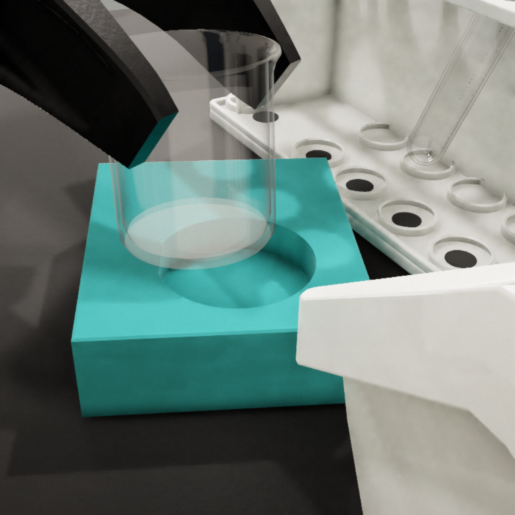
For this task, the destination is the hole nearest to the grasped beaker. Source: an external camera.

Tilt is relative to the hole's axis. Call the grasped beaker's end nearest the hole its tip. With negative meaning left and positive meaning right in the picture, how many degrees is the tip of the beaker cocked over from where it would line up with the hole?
2°
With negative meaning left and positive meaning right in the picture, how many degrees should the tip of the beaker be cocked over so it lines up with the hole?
-2°
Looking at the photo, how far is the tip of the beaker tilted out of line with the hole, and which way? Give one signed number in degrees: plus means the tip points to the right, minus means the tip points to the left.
2°
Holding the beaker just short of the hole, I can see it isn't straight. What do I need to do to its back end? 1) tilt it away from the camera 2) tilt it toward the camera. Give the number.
2
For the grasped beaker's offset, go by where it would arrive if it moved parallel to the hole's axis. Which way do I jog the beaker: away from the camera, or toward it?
toward
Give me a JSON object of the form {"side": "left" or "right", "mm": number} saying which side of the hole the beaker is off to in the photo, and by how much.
{"side": "left", "mm": 11}
